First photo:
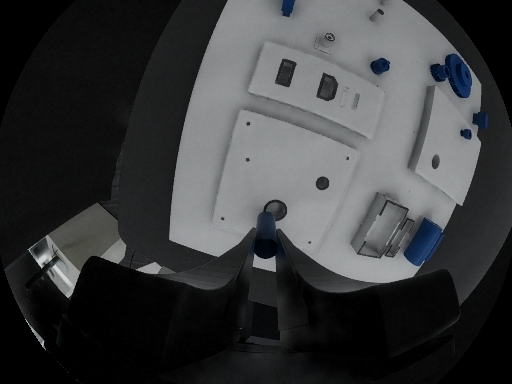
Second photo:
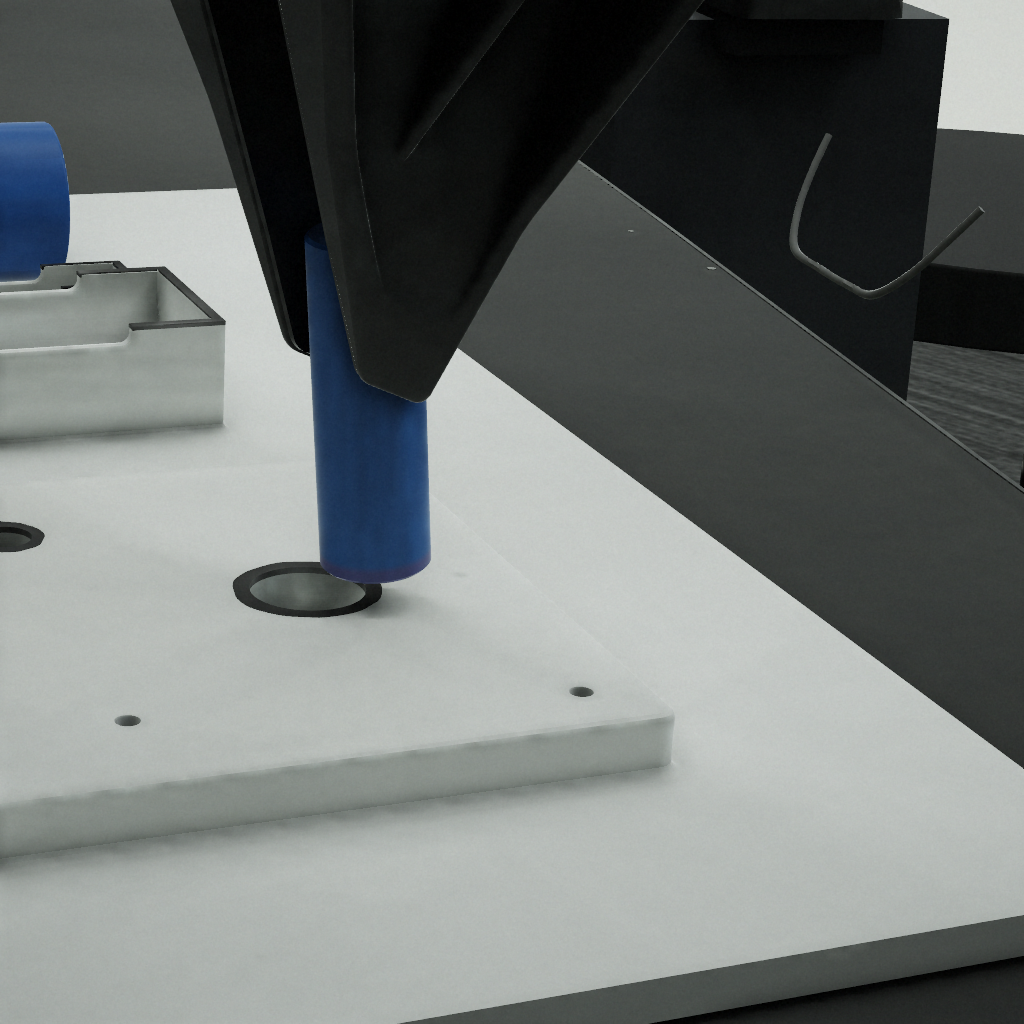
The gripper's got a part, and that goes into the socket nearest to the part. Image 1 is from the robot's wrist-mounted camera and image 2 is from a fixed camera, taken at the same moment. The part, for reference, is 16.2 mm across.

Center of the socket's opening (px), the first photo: [275, 211]
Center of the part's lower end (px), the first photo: [266, 219]
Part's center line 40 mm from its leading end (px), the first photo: [265, 241]
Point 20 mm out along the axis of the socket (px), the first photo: [276, 221]
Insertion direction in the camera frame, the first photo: [0.06, -0.34, 0.94]
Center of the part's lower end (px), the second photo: [375, 561]
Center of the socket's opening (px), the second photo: [307, 588]
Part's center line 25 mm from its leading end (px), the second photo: [369, 400]
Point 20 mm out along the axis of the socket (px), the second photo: [311, 459]
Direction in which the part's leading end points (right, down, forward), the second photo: [0.02, 0.92, 0.40]
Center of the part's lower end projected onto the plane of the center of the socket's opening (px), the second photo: [374, 598]
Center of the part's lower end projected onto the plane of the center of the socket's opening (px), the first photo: [266, 216]

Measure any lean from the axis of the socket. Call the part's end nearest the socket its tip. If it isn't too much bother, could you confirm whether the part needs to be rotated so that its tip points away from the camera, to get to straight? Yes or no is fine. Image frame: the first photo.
No

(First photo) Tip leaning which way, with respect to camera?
Away from the camera.

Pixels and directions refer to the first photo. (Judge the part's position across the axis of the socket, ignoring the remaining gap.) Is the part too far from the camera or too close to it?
Too far from the camera, by 5.3 mm.

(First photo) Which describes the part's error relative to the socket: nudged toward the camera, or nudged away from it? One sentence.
It's nudged away from the camera.

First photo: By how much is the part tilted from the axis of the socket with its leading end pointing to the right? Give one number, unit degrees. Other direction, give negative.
0

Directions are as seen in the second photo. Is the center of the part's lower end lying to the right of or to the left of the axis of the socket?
Right

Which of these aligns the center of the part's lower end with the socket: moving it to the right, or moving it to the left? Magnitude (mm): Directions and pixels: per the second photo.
Left, 9.7 mm

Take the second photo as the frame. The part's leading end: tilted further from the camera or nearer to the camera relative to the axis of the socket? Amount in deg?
Further, 3°
